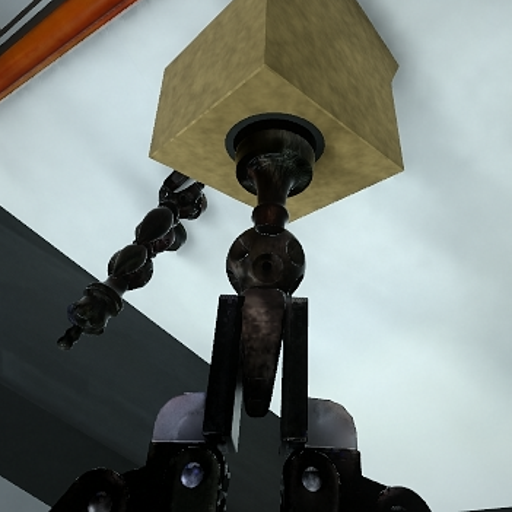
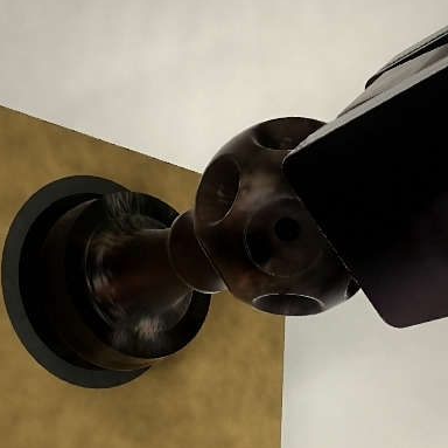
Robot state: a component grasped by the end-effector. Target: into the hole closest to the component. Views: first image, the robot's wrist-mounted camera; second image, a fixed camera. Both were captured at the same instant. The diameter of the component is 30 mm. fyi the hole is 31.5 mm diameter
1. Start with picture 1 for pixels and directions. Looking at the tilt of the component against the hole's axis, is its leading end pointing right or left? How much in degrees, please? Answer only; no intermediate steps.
1° right
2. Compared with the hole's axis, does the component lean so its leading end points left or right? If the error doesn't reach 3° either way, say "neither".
neither
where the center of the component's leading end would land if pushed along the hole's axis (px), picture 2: (102, 288)
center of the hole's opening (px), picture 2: (98, 281)
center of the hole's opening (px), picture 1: (274, 146)
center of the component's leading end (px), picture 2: (115, 285)
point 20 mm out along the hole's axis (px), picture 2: (169, 266)
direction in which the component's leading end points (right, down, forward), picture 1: [0.03, -0.80, 0.59]
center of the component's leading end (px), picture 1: (275, 157)
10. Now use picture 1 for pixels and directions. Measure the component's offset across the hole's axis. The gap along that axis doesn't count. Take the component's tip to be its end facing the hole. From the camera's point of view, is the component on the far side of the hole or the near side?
The far side
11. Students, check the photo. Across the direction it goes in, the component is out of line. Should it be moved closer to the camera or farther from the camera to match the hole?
Closer
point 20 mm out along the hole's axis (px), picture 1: (274, 191)
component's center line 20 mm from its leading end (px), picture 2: (179, 257)
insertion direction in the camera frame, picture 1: [0.01, -0.88, 0.48]
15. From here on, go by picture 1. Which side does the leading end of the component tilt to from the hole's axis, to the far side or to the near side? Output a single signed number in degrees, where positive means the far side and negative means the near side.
8
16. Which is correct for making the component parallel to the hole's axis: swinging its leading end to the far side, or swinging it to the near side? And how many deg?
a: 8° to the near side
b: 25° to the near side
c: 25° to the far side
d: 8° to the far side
a
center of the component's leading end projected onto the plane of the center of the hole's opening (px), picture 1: (275, 149)
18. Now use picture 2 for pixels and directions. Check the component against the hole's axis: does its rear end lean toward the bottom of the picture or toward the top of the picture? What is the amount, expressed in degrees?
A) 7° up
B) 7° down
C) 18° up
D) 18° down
A
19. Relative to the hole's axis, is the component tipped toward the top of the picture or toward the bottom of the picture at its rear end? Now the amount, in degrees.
7° up
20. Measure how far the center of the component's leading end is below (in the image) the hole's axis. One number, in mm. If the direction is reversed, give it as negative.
1
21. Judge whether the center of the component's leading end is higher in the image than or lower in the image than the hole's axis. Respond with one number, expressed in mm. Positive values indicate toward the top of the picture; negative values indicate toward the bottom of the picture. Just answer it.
-1
